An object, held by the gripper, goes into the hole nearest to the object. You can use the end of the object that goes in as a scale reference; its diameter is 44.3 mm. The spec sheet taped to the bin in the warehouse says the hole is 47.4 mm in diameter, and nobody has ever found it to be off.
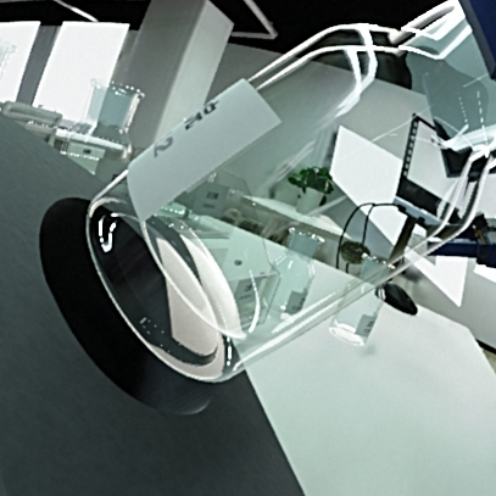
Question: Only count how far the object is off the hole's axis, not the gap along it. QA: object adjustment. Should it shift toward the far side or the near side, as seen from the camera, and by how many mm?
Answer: Near side, 5.0 mm
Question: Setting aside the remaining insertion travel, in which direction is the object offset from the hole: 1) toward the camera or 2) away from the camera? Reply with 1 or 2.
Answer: 2
